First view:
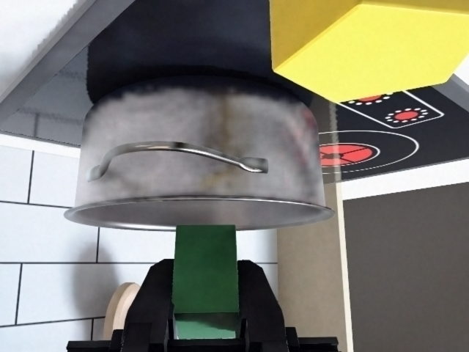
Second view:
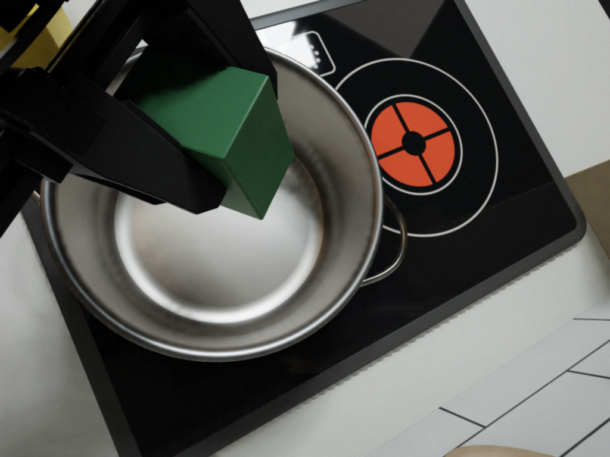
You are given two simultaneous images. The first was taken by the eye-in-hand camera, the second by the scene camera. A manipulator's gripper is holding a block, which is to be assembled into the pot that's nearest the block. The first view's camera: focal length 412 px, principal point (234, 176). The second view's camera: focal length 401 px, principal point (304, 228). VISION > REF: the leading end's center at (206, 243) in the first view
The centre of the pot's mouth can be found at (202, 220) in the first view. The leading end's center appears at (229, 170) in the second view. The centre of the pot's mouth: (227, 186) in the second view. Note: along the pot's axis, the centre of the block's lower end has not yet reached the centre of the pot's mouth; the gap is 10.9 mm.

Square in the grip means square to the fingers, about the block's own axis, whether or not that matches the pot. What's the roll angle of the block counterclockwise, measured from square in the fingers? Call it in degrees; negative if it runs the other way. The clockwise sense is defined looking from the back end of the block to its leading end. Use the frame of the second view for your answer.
1.3

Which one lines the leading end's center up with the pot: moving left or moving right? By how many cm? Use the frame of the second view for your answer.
0.01 cm left

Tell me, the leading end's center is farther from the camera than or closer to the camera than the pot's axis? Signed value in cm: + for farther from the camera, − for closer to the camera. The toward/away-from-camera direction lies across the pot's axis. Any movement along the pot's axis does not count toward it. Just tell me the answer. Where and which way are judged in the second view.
0.20

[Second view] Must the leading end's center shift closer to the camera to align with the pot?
Yes

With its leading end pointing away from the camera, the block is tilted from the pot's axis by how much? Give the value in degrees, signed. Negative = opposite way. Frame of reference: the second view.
-8.5

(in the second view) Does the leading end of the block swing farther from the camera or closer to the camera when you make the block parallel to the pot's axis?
Farther

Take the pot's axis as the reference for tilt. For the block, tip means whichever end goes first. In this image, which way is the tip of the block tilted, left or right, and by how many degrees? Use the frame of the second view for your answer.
Right, 20.9 degrees

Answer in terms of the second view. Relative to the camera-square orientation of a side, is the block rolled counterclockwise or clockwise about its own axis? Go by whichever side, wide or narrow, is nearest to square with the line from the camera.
Counterclockwise
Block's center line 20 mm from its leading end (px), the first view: (206, 285)
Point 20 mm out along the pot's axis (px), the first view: (202, 264)
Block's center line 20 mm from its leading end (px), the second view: (207, 136)
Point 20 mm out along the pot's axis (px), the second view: (229, 166)
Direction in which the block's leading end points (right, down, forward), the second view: [0.15, 0.36, 0.92]
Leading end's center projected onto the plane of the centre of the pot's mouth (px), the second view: (228, 180)
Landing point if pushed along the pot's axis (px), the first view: (206, 220)
